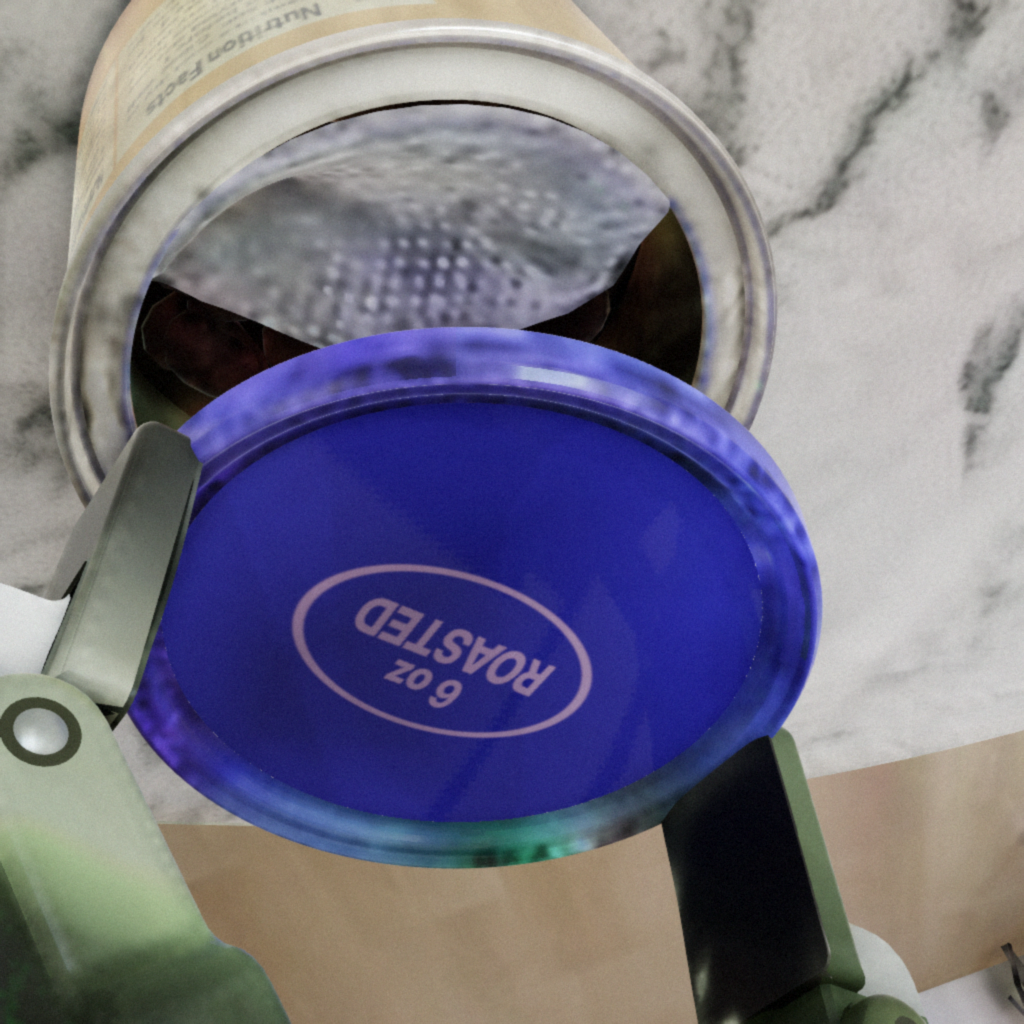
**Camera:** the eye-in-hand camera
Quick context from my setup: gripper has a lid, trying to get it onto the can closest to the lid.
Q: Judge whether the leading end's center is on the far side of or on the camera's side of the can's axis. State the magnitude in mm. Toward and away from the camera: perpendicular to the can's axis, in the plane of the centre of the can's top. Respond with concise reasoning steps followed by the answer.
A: Leading end at [465, 624], can at [439, 403]
Gap along the axis ≈ 10.8 mm
Pushed straight on, it lands at [447, 567]
Its miss has a component of 157.7 px away from the camera
Scale that way ≈ 6.12 px/mm
Offset = 157.7 / 6.12 = 25.8 mm
=> 25.8 mm to the far side

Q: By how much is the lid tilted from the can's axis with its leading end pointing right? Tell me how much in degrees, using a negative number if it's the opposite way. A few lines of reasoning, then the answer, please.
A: Leading end at [465, 624]
10 mm back along its center line: [466, 684]
If it were straight, that would be at [483, 683]
The difference has a component of 17.0 px left
At about 8.43 px/mm, that's 17.0 / 8.43 = 2.0 mm
Its back end leans asin(2.0 / 10) = 12° that way, so its leading end points right
=> 12

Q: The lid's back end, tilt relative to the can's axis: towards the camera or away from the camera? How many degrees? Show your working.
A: If it were straight, the lid would be seen about 47° from end-on
It's seen about 45° from end-on
Its back end leans 47 - 45 = 2° towards the camera, so its leading end points away from the camera
=> 2° towards

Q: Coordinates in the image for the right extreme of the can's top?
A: [781, 291]

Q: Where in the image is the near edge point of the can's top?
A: [325, 42]

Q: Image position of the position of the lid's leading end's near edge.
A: [367, 332]

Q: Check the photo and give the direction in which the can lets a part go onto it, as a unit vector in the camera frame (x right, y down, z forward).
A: [-0.25, -0.62, 0.74]

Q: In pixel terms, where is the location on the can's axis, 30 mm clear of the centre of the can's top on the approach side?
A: [500, 572]
